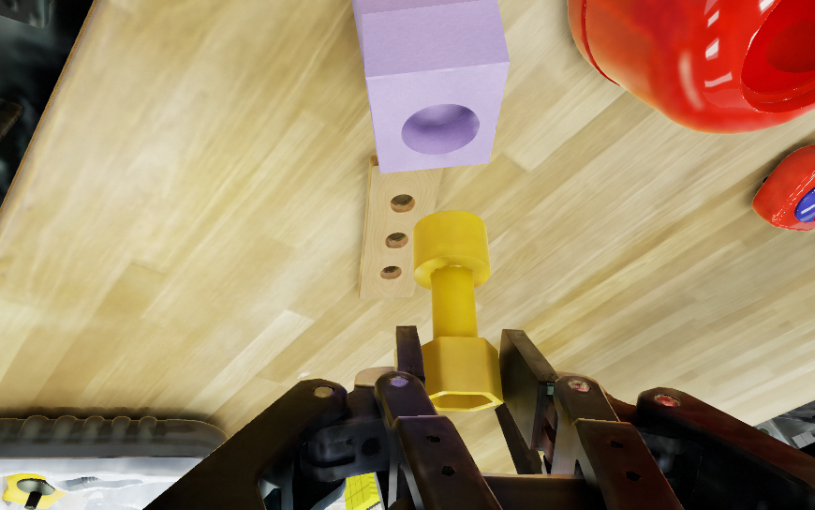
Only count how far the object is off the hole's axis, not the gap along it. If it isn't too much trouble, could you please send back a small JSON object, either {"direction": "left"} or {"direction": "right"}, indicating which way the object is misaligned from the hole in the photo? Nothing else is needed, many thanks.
{"direction": "left"}
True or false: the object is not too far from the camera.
False
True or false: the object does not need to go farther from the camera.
True
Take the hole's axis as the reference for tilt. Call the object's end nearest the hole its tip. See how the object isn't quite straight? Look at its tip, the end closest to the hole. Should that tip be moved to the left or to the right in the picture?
Left
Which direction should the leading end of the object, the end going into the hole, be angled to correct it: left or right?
left
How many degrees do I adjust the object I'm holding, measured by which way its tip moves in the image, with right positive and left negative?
-3°
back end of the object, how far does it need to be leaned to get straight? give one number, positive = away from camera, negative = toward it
+7°
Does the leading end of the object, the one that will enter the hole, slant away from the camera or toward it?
away
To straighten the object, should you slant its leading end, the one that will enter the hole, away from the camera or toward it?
toward
